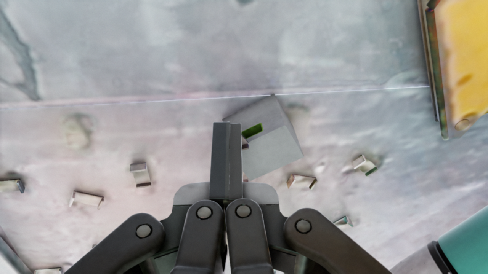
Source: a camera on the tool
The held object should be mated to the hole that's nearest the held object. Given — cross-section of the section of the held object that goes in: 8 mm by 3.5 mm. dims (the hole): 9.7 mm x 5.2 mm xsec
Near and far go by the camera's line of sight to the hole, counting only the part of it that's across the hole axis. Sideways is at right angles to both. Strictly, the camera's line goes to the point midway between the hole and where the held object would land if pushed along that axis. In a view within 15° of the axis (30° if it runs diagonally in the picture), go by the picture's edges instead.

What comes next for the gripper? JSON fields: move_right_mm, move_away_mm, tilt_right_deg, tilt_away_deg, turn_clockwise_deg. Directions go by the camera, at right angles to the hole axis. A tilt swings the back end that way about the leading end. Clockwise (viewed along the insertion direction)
{"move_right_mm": 8.2, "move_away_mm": 6.6, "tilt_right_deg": 2, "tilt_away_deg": 8, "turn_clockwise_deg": -13}
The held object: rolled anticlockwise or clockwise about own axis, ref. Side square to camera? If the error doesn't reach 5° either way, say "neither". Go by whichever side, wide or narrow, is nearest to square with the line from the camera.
Clockwise
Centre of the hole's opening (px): [251, 131]
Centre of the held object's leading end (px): [240, 147]
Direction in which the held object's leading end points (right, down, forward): [0.41, 0.52, 0.75]
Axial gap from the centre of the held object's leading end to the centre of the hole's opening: 1.8 mm
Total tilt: 7.8°
